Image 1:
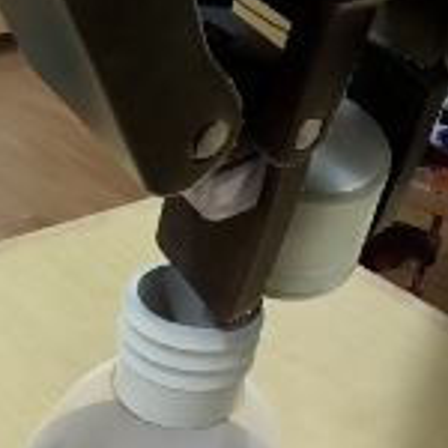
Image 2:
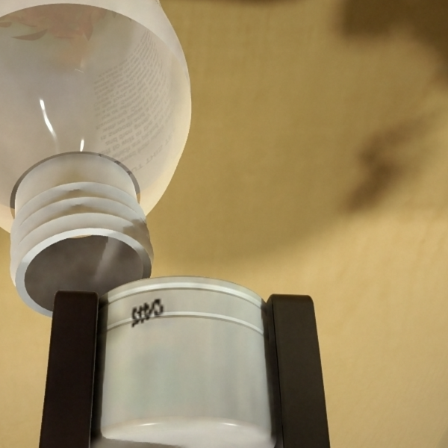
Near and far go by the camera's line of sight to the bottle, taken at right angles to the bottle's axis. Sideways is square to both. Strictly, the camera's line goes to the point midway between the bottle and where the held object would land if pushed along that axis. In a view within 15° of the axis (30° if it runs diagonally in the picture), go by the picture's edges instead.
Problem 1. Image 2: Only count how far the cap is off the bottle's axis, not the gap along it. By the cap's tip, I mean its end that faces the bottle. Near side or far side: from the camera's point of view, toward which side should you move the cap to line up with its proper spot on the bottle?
Near side

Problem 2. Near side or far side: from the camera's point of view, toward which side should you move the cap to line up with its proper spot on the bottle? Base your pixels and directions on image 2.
Near side

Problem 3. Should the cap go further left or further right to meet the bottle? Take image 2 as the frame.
left

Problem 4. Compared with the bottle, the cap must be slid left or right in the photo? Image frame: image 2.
Left

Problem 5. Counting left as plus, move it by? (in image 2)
16 mm

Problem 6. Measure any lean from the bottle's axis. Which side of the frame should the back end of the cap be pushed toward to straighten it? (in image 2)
Right

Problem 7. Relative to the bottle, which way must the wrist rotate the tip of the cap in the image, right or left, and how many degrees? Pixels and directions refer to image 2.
Left, 12 degrees

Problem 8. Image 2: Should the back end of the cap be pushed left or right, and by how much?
Right, 12°

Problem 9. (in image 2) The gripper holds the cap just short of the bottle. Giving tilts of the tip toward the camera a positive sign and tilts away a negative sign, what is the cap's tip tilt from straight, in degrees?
+13°
